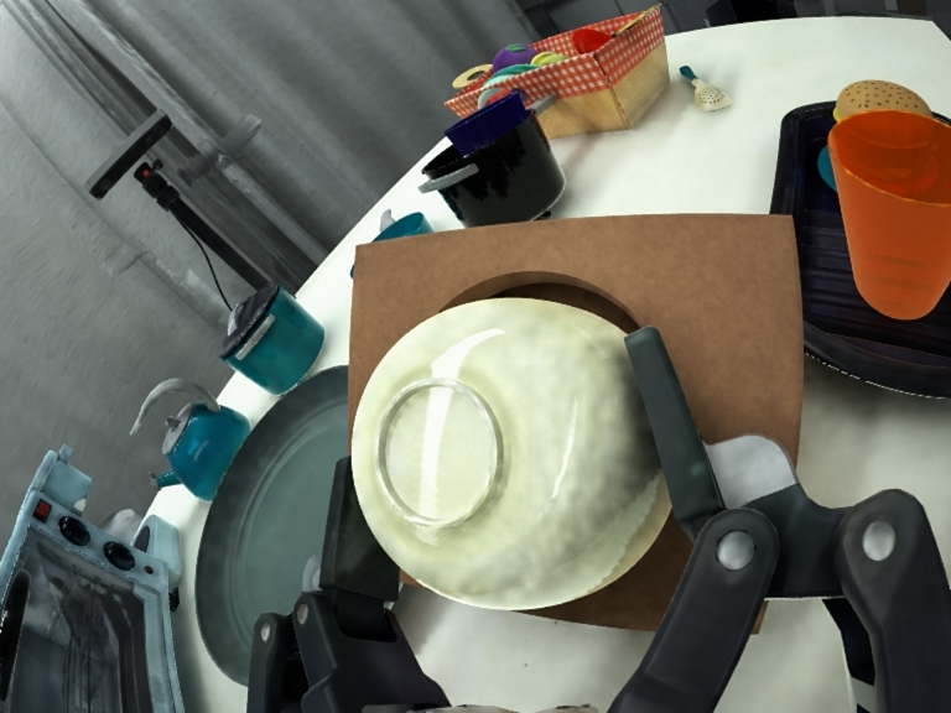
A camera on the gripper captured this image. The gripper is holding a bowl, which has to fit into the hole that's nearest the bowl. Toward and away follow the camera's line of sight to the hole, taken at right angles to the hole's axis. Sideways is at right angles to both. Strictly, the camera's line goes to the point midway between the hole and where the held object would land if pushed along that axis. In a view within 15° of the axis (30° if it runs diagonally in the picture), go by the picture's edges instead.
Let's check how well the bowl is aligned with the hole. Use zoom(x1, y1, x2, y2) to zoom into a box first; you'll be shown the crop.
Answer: zoom(270, 180, 780, 690)
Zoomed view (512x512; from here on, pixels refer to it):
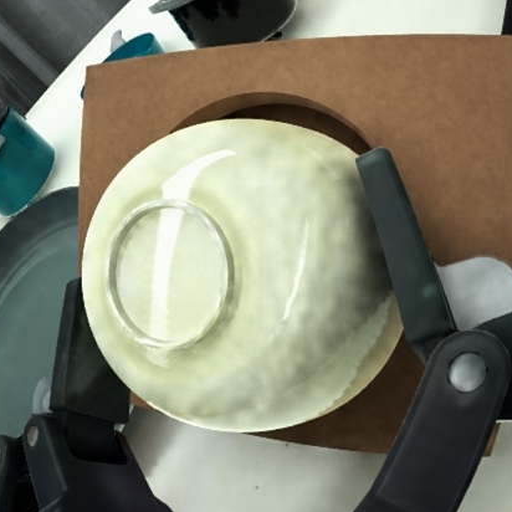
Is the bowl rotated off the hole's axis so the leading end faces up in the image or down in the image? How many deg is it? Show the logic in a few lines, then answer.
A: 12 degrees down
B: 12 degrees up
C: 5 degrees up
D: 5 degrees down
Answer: Leading end at (250, 274)
30 mm back along its center line: (183, 274)
If it were straight, that would be at (201, 301)
The difference has a component of 32.0 px up in the image
At about 5.12 px/mm, that's 32.0 / 5.12 = 6.2 mm
Its rear end leans asin(6.2 / 30) = 12° that way, so its leading end points down in the image
So: A
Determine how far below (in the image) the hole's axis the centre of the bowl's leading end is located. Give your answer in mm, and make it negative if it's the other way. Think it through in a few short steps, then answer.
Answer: Leading end at (250, 274), hole at (255, 230)
Gap along the axis ≈ 15.1 mm
Pushed straight in, it lands at (265, 265)
Its miss has a component of 35.9 px down in the image
Scale that way ≈ 3.41 px/mm
Offset = 35.9 / 3.41 = 10.5 mm
So: 10.5
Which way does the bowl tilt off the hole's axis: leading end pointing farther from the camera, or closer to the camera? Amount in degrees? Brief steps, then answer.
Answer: Leading end at (250, 274)
30 mm back along its center line: (183, 274)
If it were straight, that would be at (201, 301)
The difference has a component of 7.9 px farther from the camera
At about 4.53 px/mm, that's 7.9 / 4.53 = 1.7 mm
Its rear end leans asin(1.7 / 30) = 3° that way, so its leading end points closer to the camera
So: closer, 3 degrees
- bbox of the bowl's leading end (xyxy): [129, 125, 413, 424]
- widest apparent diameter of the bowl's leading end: 300 px
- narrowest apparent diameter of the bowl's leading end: 281 px
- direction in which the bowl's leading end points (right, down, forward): [0.52, 0.20, 0.83]
